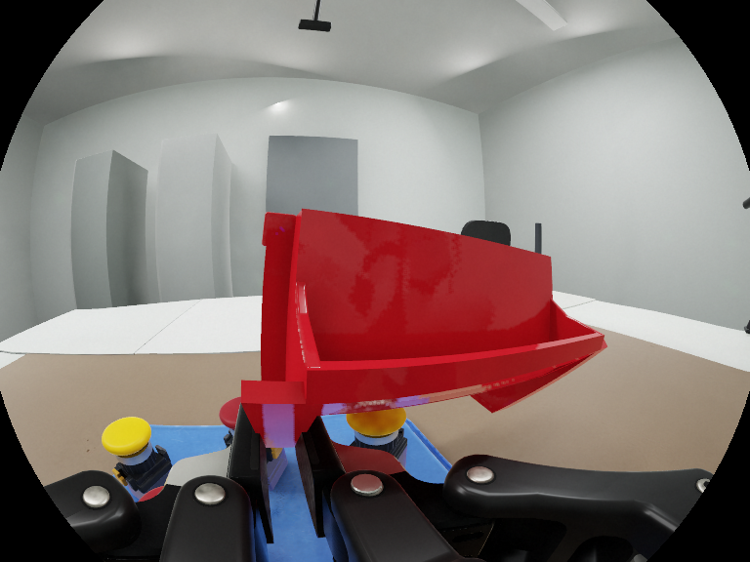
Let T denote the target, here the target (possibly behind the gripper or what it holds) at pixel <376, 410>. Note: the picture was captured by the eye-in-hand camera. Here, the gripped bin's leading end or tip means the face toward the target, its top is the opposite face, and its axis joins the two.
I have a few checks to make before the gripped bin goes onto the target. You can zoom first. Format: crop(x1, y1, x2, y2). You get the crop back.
crop(200, 140, 540, 480)
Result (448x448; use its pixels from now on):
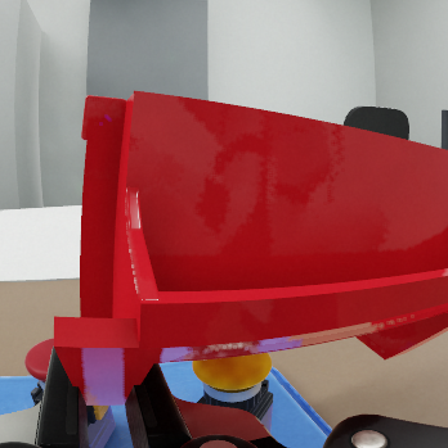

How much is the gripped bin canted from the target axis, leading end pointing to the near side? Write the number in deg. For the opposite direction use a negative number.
0.2

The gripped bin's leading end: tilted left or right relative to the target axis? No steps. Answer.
Left
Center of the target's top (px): (231, 356)
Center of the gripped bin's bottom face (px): (208, 290)
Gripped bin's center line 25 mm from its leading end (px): (214, 239)
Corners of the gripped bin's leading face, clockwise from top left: (88, 238), (255, 243), (407, 355), (82, 408)
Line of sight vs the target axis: 54.3 degrees
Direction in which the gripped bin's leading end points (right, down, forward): [-0.13, 0.98, 0.13]
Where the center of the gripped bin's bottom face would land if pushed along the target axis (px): (211, 356)
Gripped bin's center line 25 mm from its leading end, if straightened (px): (207, 238)
